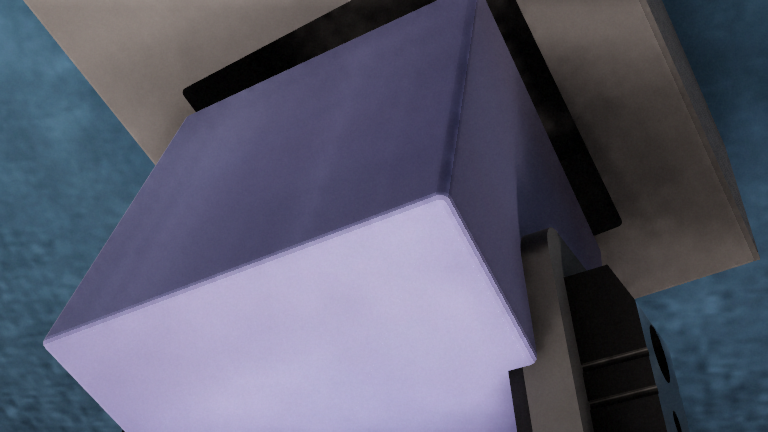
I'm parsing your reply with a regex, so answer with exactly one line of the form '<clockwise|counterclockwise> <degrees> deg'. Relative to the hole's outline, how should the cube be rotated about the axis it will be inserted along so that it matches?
counterclockwise 2 deg
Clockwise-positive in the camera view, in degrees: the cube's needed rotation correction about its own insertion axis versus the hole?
-2°
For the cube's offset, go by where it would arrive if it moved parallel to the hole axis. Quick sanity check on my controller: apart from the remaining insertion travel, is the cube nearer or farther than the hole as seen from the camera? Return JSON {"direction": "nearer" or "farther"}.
{"direction": "farther"}
